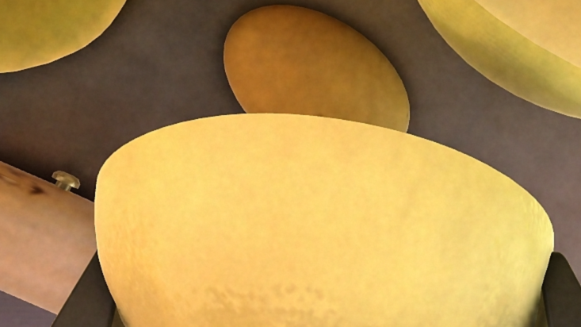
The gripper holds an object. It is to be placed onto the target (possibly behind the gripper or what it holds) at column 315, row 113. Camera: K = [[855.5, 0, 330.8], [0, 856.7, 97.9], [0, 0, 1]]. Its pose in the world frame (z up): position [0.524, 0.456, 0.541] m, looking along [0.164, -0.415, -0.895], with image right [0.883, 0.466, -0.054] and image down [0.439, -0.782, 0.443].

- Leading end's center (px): (331, 226)
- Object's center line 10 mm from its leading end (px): (328, 290)
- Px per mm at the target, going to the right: 5.3
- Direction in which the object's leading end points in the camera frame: [0.05, -0.83, 0.56]
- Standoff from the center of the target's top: 0.0359 m
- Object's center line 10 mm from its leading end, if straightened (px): (327, 267)
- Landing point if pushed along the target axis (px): (342, 115)

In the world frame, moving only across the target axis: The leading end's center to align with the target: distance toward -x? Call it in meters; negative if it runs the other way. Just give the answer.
0.0046

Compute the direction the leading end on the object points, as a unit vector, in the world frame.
[-0.22, 0.44, -0.87]

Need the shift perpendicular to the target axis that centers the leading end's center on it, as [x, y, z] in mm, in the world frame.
[-4.6, -2.0, 0.0]

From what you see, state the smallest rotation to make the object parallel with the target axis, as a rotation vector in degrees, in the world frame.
[-26, -13, 0]

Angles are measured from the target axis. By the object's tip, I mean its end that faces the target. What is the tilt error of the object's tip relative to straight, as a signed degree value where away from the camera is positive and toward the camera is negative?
-29°

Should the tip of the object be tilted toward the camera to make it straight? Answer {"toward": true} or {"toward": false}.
{"toward": false}

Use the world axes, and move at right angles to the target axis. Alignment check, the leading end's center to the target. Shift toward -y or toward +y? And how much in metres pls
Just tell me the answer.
0.0020 m -y
